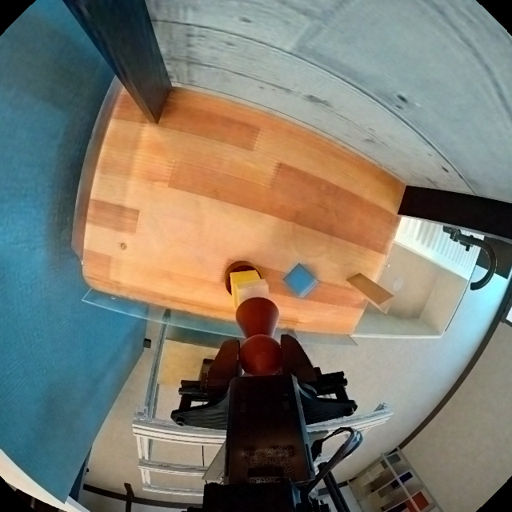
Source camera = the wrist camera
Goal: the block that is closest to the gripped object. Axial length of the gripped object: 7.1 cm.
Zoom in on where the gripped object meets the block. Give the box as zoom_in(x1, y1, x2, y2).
zoom_in(180, 240, 310, 370)
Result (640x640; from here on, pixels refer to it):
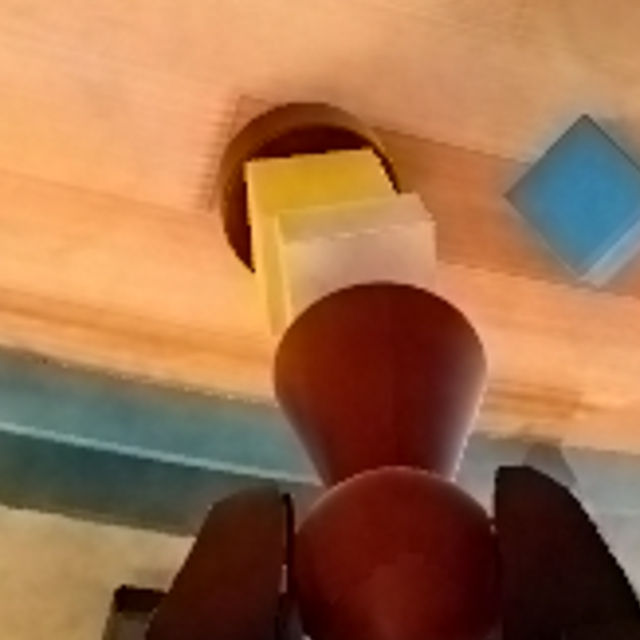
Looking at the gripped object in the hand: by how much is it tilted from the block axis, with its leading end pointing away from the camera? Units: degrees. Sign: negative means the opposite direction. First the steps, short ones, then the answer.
If it were straight, the gripped object would be seen about 35° from end-on
It's seen about 32° from end-on
Its back end leans 35 - 32 = 3° closer to the camera, so its leading end points farther from the camera
Final answer: 3
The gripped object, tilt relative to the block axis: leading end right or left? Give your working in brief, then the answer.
Leading end at (379, 373)
50 mm back along its center line: (393, 551)
If it were straight, that would be at (449, 550)
The difference has a component of 52.0 px left
At about 6.79 px/mm, that's 52.0 / 6.79 = 7.7 mm
Its back end leans asin(7.7 / 50) = 9° that way, so its leading end points right
Final answer: Right
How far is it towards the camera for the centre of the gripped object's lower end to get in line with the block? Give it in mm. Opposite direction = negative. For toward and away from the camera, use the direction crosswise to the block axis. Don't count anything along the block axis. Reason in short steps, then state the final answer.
Leading end at (379, 373), block at (365, 300)
Gap along the axis ≈ 11.9 mm
Pushed straight on, it lands at (367, 340)
Its miss has a component of 37.9 px farther from the camera
Scale that way ≈ 4.43 px/mm
Offset = 37.9 / 4.43 = 8.6 mm
Final answer: 8.6
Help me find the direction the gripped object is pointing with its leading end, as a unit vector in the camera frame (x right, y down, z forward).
[-0.03, -0.30, 0.95]
